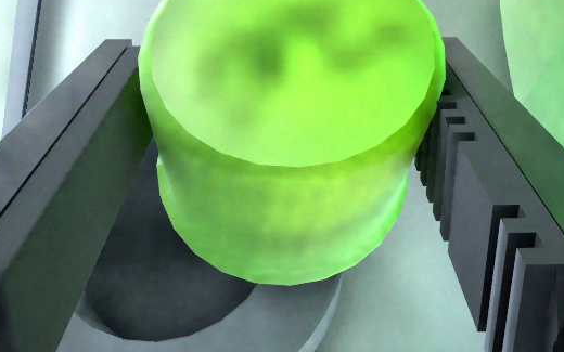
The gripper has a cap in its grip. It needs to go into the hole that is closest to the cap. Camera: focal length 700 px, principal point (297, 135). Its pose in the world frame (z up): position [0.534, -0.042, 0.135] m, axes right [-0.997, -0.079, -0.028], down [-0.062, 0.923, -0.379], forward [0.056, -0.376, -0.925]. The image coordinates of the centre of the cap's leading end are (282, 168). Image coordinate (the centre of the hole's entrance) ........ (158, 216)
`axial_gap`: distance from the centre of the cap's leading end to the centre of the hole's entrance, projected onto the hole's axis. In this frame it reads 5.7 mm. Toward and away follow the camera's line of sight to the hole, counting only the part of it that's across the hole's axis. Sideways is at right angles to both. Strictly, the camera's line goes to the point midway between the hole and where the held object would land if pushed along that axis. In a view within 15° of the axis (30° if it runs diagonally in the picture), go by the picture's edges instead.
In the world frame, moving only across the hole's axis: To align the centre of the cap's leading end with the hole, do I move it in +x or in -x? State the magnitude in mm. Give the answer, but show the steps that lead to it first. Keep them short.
Move right ≈ -20.2 mm, along [-0.88, -0.48, 0.00]
Move away from the camera ≈ 2.9 mm, along [0.48, -0.88, 0.00]
x: -20.2 × -0.88 + 2.9 × 0.48 = 19.2 mm
So: 19.2 mm +x

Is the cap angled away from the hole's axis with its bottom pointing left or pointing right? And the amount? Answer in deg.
4° left

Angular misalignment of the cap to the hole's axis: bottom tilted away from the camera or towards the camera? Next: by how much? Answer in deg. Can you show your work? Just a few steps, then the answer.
If it were straight, the cap would be seen about 20° from end-on
It's seen about 27° from end-on
Its tail end leans 27 - 20 = 7° away from the camera, so its bottom points towards the camera
So: 7° towards

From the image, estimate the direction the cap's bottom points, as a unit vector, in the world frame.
[0.01, 0.13, -0.99]

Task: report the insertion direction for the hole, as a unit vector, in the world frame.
[0.00, 0.00, -1.00]

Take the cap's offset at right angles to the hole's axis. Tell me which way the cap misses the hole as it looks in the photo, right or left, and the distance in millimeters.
Right, 20.2 millimeters

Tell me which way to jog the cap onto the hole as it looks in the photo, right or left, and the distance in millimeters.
Left, 20.2 millimeters
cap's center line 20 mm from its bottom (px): (279, 95)
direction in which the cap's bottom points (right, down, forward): [0.00, 0.50, 0.87]
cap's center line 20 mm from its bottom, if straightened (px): (275, 114)
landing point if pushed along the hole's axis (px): (284, 180)
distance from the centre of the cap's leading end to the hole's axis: 20.4 mm
